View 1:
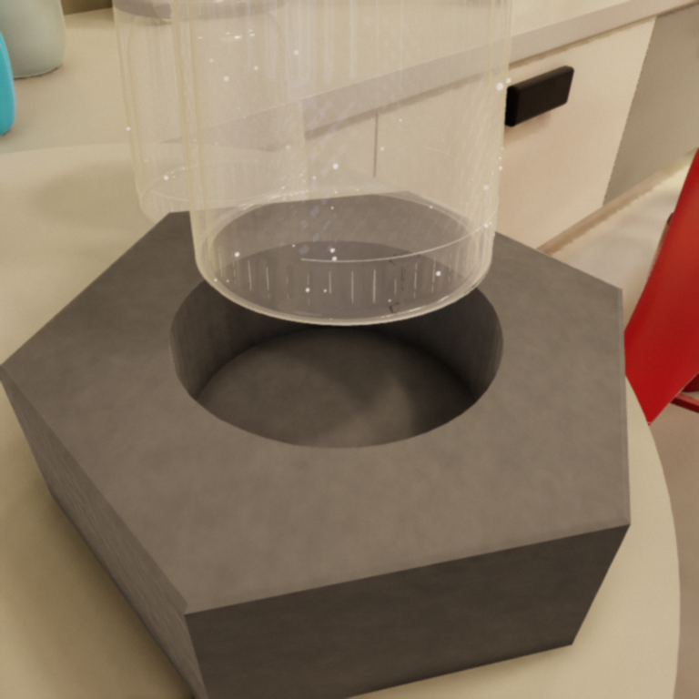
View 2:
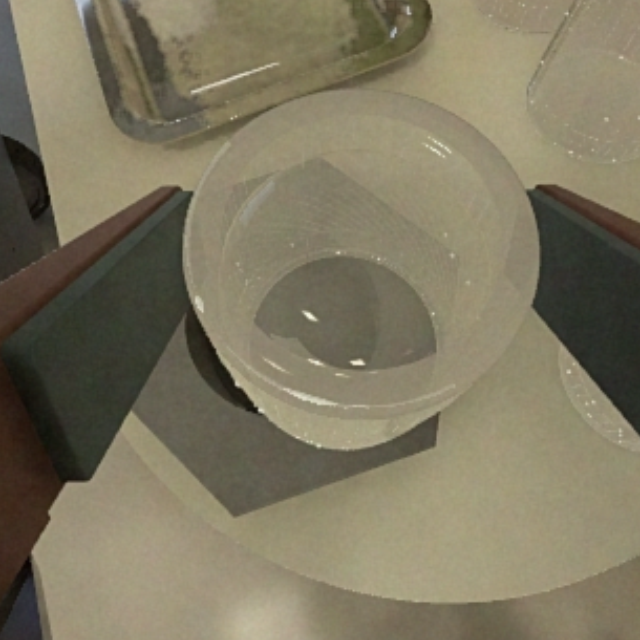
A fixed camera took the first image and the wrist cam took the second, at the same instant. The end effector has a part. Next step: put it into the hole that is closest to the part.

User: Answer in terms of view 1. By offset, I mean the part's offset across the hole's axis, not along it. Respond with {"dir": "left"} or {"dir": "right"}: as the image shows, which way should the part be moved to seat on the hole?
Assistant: {"dir": "left"}
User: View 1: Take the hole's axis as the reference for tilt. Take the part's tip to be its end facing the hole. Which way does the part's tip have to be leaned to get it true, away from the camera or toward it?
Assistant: Away
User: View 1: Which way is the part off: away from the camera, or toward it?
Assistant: away
